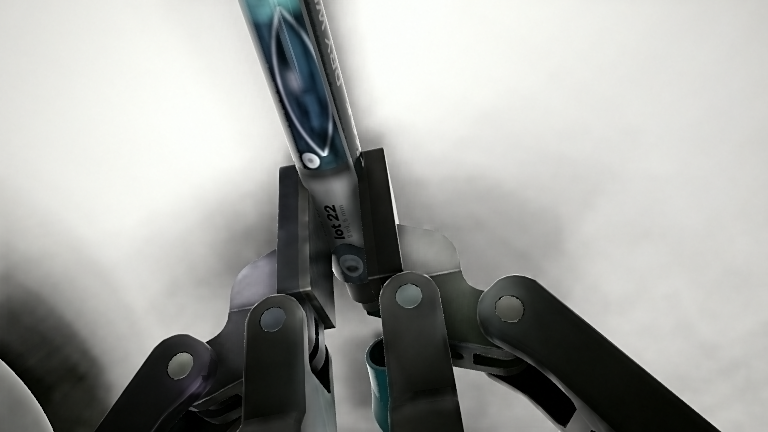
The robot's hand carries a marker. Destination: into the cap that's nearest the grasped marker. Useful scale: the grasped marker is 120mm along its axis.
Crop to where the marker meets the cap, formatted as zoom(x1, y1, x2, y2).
zoom(320, 220, 490, 390)
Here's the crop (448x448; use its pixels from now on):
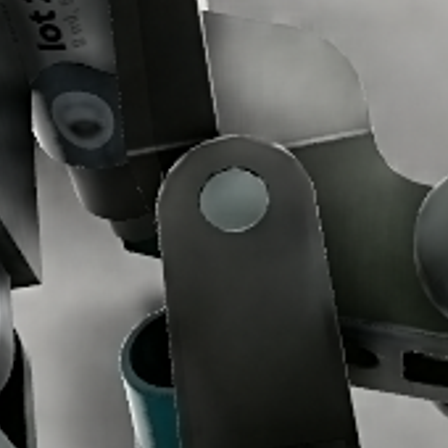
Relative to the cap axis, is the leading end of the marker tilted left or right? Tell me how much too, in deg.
1° left
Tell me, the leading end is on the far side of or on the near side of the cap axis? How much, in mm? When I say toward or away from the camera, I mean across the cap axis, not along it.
2 mm to the far side
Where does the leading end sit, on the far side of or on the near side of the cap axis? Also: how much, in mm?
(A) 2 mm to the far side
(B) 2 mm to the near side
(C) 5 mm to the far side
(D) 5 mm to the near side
A
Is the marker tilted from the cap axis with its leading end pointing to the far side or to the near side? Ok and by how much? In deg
12° to the far side
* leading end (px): (155, 249)
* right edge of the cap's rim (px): (233, 328)
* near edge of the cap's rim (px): (194, 384)
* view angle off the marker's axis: 40°
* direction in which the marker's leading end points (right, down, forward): [0.18, 0.75, 0.64]
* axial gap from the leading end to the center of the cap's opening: 14 mm
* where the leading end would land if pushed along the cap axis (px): (182, 332)
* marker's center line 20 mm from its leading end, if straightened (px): (113, 116)
